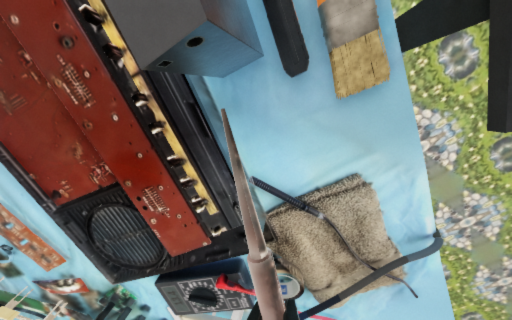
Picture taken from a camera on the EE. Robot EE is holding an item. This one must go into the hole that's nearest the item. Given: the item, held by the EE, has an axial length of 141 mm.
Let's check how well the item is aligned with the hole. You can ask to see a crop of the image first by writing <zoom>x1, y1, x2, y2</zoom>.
<zoom>100, 0, 310, 210</zoom>
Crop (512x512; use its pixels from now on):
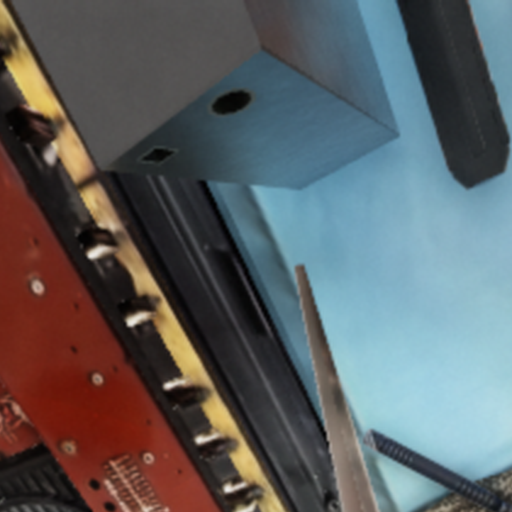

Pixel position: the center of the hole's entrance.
x=231, y=103

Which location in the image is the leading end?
x=299, y=265

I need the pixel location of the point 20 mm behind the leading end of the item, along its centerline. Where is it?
x=325, y=371

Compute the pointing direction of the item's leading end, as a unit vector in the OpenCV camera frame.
[-0.23, -0.97, -0.08]

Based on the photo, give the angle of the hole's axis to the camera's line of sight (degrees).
67 degrees

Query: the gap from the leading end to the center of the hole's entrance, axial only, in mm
28.2 mm

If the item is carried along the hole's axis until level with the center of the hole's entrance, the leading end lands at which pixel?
x=228, y=98

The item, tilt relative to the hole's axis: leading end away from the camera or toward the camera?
away

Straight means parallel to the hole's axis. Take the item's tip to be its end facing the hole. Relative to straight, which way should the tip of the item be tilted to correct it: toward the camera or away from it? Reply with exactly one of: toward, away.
toward

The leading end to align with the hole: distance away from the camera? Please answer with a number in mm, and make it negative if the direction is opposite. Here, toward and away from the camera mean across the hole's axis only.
1.8

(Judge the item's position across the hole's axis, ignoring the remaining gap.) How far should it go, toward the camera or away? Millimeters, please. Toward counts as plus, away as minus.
-1.8 mm

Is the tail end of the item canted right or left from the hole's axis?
left
